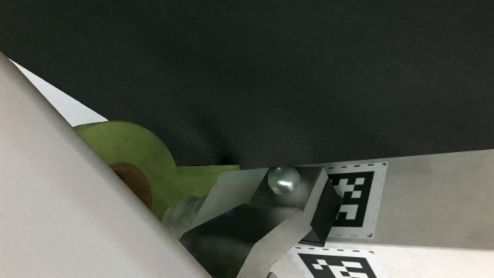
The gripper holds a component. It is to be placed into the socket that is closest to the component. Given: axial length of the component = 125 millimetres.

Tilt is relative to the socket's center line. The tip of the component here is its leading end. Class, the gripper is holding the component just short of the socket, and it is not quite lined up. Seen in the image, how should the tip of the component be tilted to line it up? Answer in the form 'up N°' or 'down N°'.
up 4°

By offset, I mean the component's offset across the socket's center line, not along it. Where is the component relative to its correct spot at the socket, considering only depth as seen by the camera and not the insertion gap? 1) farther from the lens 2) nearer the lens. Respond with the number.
1

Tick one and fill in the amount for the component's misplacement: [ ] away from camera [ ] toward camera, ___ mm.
Away from camera, 11.8 mm

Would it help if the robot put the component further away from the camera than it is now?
No

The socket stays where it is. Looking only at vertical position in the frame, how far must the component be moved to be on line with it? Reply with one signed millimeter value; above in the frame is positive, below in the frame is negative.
+7.2 mm

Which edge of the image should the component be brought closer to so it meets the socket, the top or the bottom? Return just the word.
top
